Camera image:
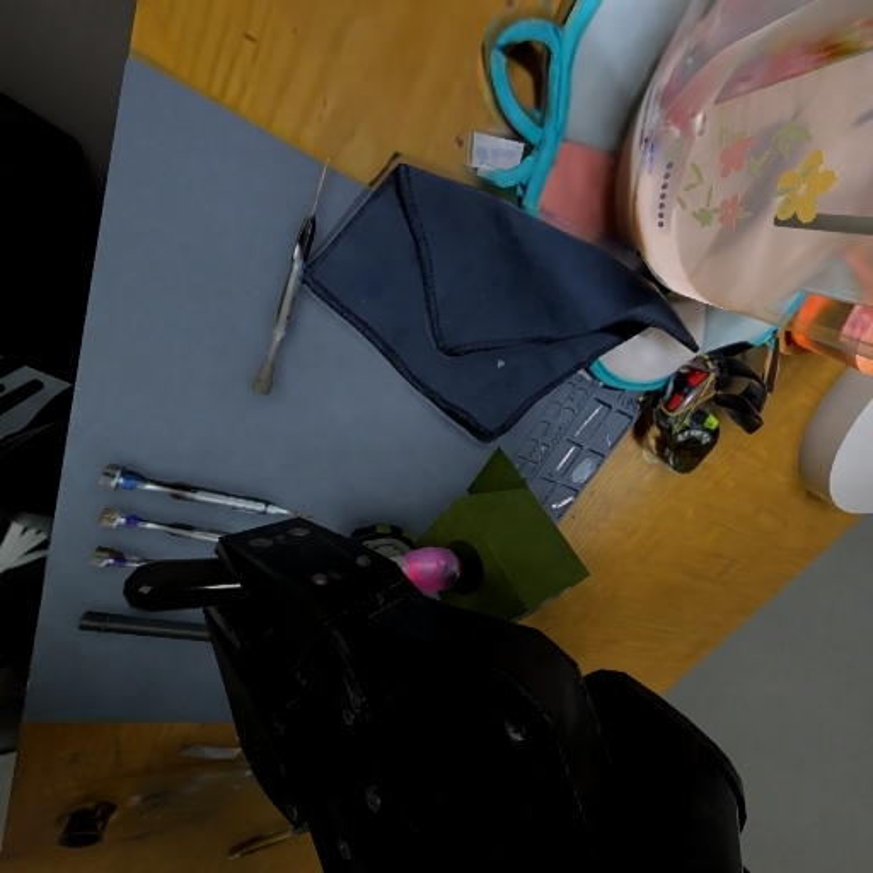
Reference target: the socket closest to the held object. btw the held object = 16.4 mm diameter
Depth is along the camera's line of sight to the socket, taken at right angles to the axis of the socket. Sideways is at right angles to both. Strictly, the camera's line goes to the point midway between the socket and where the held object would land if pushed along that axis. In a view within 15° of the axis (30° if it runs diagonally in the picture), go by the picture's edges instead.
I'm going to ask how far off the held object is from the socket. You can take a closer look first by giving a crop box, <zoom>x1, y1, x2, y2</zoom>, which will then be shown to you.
<zoom>340, 480, 520, 660</zoom>
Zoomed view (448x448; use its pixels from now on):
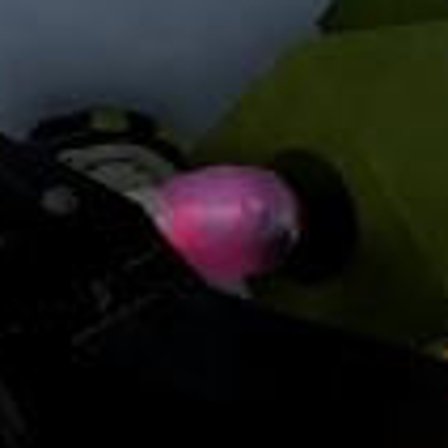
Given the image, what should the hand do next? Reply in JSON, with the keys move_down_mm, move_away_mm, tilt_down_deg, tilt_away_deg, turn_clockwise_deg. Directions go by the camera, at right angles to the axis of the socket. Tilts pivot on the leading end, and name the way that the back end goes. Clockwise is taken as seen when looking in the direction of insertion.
{"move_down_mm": 0.7, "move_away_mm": -0.4, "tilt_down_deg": 10, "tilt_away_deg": -5, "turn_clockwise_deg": 0}
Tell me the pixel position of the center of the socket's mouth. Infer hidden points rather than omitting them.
(303,216)
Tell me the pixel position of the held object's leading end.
(287,217)
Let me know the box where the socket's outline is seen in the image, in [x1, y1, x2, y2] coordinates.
[254, 147, 357, 287]
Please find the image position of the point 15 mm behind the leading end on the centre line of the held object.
(213,221)
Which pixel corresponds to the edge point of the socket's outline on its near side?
(353,200)
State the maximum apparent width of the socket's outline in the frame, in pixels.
144
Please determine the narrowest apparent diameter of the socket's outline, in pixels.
100
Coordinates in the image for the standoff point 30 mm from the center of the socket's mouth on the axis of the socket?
(168,261)
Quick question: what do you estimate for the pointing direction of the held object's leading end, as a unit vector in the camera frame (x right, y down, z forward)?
[0.79, 0.15, 0.60]
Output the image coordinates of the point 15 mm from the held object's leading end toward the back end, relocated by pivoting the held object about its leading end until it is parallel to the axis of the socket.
(222,238)
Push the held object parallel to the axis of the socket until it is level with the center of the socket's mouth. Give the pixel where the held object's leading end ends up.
(300,213)
